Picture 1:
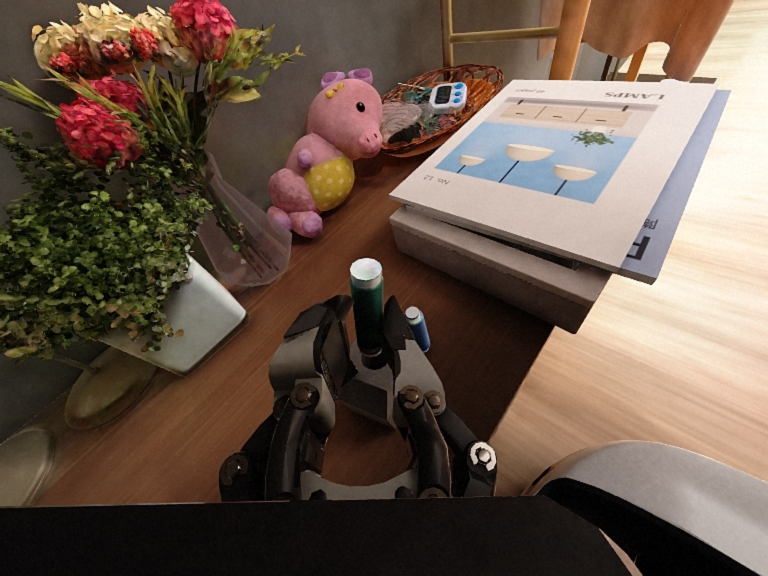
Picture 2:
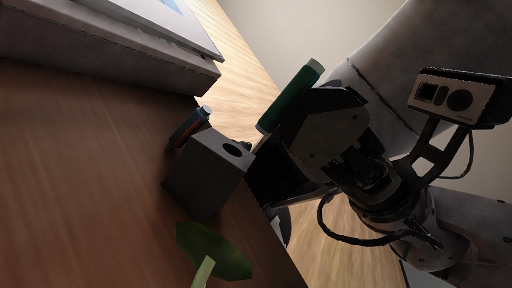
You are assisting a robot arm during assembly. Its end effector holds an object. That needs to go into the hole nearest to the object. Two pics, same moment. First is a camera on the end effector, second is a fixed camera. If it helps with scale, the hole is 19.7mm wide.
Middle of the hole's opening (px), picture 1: [374, 358]
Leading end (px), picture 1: [370, 347]
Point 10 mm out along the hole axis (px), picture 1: [374, 349]
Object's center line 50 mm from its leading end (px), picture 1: [367, 294]
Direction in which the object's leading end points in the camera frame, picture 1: [0.00, 0.68, 0.74]
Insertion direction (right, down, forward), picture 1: [0.00, 0.78, 0.63]
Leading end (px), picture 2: [261, 131]
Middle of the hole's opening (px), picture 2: [232, 149]
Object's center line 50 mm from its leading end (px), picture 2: [302, 82]
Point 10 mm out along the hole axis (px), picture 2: [238, 140]
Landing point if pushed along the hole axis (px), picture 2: [245, 156]
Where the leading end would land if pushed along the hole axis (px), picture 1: [371, 373]
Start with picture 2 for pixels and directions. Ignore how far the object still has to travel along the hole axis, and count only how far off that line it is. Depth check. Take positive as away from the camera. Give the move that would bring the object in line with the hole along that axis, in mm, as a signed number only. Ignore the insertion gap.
-2.7
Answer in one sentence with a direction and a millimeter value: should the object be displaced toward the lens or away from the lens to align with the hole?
It should be displaced 2.7 mm toward the lens.
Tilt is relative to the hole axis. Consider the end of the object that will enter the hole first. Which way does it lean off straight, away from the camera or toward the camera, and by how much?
Toward the camera, 3°
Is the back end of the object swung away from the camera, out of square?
Yes
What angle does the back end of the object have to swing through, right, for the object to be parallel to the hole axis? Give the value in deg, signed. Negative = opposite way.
-8
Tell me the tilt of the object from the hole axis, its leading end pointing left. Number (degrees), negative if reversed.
8
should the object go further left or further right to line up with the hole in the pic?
further left
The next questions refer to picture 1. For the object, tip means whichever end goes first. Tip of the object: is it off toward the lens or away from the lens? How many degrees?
Away from the lens, 8°
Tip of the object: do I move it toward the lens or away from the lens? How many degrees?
Toward the lens, 8°
